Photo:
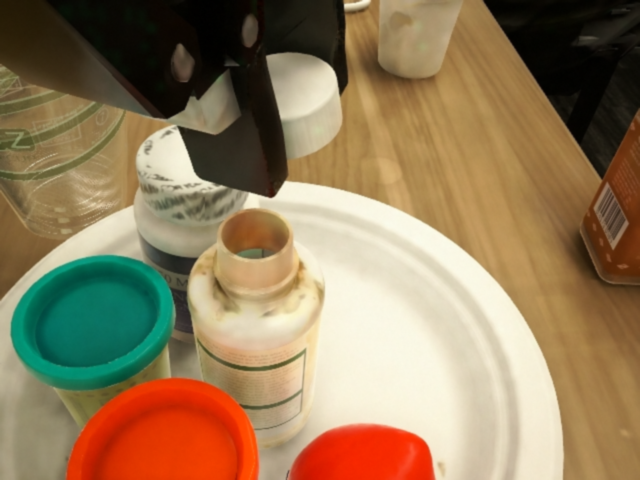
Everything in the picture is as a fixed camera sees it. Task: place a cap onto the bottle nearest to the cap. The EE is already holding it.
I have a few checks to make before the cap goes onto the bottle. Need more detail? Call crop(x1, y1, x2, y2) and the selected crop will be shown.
crop(130, 0, 440, 310)
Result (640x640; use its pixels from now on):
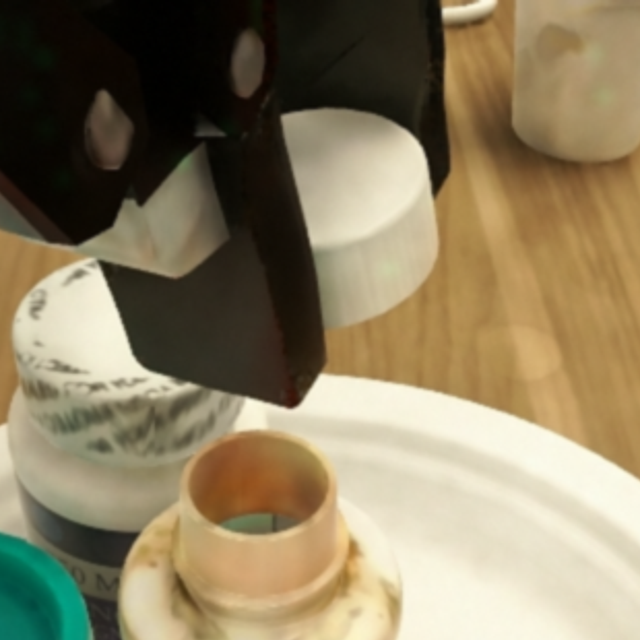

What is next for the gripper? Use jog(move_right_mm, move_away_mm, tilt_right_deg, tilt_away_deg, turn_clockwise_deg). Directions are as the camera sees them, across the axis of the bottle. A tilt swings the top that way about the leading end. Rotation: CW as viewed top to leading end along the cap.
jog(-8.1, -2.1, 10, 4, 0)

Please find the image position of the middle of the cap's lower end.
(323, 254)

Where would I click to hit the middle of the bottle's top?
(258, 481)

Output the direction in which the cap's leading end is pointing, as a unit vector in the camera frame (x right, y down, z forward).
[0.11, 0.64, 0.76]

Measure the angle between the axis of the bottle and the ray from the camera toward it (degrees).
45 degrees

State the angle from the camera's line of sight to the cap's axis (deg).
52 degrees

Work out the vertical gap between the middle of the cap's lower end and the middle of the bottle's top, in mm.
35.6 mm

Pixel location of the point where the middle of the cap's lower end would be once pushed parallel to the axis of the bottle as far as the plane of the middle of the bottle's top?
(318, 471)

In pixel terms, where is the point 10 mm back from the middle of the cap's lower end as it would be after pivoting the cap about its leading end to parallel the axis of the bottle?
(325, 179)

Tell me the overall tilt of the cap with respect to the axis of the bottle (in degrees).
10 degrees
